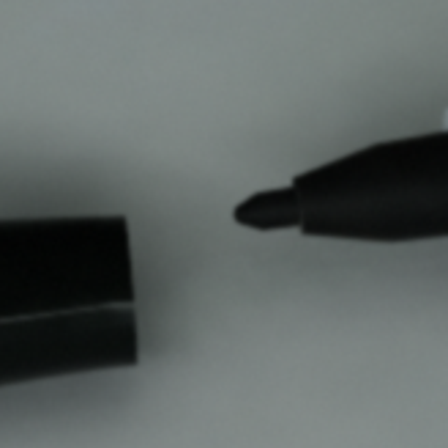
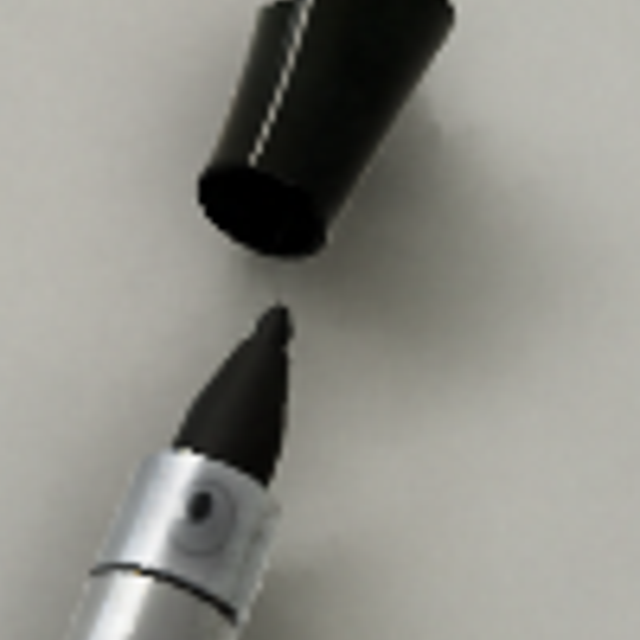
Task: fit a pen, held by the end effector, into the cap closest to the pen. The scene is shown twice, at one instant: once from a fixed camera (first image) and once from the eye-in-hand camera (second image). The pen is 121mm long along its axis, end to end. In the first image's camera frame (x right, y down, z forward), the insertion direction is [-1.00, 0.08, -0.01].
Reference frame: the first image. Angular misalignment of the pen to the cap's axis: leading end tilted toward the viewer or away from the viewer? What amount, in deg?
3° toward
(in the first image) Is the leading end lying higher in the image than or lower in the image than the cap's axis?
Higher
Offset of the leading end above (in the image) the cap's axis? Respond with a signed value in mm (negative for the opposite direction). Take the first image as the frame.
6.9
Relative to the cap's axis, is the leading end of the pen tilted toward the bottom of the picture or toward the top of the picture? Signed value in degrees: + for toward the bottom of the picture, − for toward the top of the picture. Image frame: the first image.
4
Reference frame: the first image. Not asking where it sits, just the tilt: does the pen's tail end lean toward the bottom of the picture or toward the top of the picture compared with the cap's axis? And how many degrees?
4° up
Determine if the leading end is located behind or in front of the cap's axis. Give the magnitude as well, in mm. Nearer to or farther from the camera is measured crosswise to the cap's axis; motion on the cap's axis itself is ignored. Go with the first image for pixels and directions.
2.3 mm behind
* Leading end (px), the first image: (233, 215)
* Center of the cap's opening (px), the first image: (130, 290)
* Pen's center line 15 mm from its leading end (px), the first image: (375, 194)
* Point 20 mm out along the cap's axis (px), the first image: (324, 275)
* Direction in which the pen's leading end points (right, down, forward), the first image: [-0.99, 0.14, -0.06]
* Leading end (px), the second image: (283, 305)
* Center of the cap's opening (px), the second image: (261, 211)
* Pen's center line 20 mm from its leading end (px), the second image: (221, 463)
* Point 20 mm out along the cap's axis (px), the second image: (185, 348)
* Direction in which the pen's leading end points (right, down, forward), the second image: [0.35, -0.88, 0.33]
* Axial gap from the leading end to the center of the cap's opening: 11.2 mm
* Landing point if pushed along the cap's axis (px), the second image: (322, 229)
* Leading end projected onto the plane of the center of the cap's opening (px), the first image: (125, 223)
